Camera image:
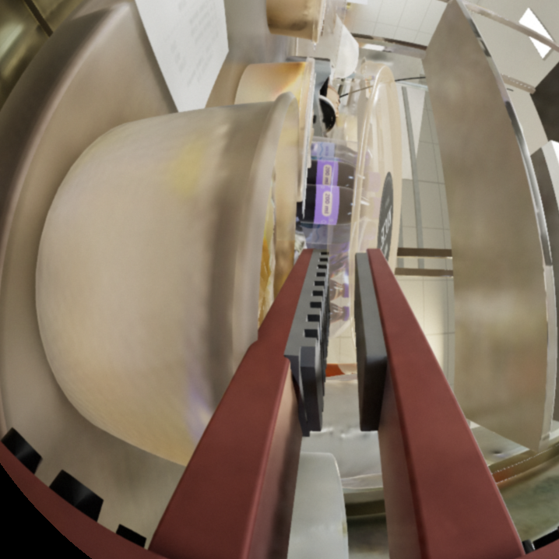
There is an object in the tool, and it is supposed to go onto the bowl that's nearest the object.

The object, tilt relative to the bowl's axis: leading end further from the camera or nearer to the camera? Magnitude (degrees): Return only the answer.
further, 23 degrees

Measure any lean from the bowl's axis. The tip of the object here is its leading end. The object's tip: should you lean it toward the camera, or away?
toward

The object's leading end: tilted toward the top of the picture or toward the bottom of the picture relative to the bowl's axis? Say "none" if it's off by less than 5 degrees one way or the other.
none

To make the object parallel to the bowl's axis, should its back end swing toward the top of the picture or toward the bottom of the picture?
up

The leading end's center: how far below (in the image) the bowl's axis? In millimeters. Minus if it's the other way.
-35

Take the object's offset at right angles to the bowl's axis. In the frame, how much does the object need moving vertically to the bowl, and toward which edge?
35 mm, toward the bottom edge

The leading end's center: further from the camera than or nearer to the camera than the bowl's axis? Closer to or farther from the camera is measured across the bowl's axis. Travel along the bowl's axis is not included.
further
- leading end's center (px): (376, 218)
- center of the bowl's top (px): (285, 294)
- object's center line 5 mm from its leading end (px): (386, 219)
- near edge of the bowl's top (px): (254, 371)
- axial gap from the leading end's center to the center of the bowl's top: 41 mm
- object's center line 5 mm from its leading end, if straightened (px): (386, 219)
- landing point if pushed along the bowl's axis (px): (293, 213)
